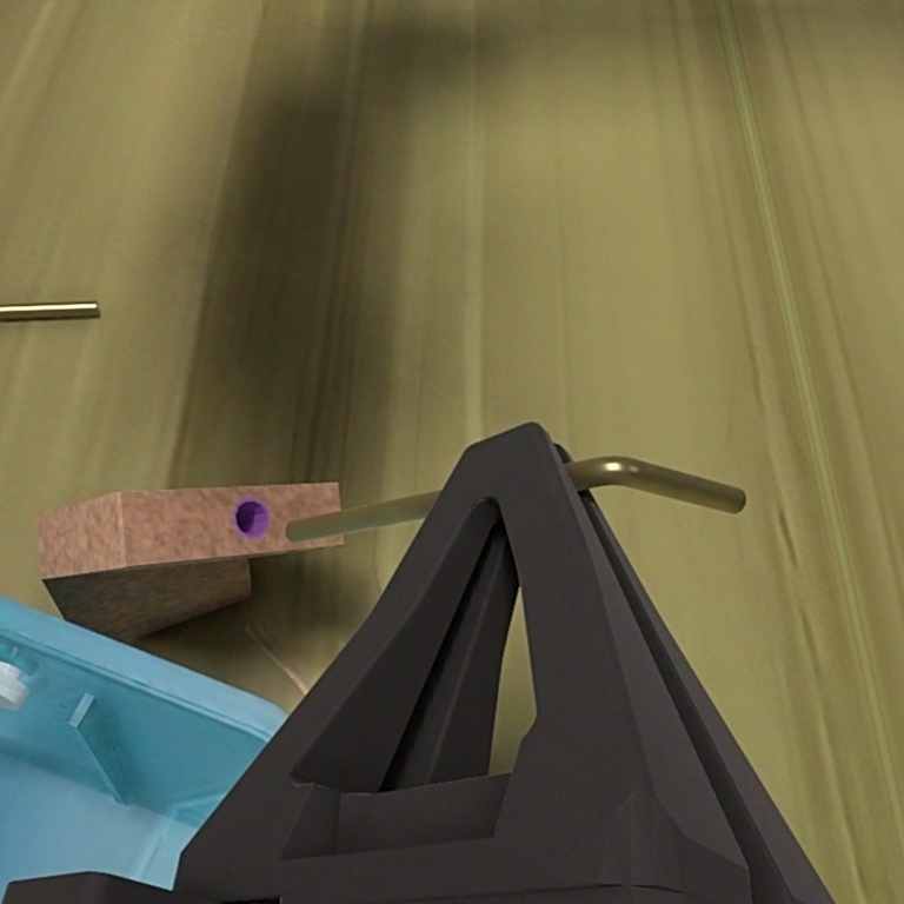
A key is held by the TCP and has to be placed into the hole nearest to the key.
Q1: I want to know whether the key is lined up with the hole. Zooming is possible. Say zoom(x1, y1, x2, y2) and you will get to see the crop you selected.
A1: zoom(190, 390, 410, 610)
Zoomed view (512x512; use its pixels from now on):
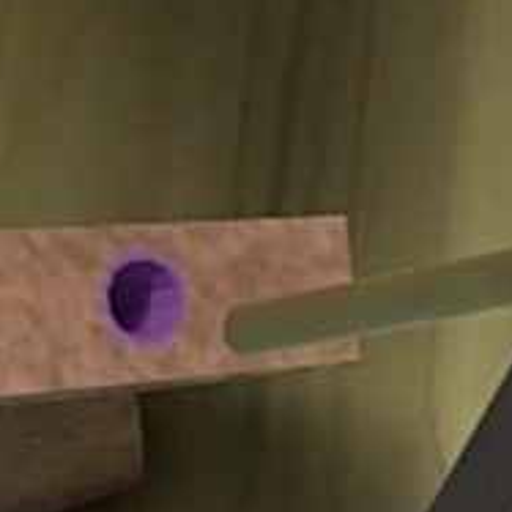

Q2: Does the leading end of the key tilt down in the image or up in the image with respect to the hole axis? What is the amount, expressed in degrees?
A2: 1° down

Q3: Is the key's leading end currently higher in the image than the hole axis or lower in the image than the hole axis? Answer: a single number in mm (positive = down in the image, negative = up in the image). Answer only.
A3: 4

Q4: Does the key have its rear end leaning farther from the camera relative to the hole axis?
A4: yes

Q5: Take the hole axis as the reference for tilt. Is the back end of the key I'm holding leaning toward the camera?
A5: No.

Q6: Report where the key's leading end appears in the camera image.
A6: (242,330)

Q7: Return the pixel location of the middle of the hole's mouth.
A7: (144,298)

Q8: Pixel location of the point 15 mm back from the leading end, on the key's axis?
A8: (370,306)

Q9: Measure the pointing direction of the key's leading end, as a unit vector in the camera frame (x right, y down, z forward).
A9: [-0.78, 0.18, 0.60]

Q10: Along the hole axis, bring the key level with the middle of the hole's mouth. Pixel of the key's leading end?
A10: (155,344)

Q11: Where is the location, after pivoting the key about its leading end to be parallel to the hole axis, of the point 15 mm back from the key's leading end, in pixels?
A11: (349,313)
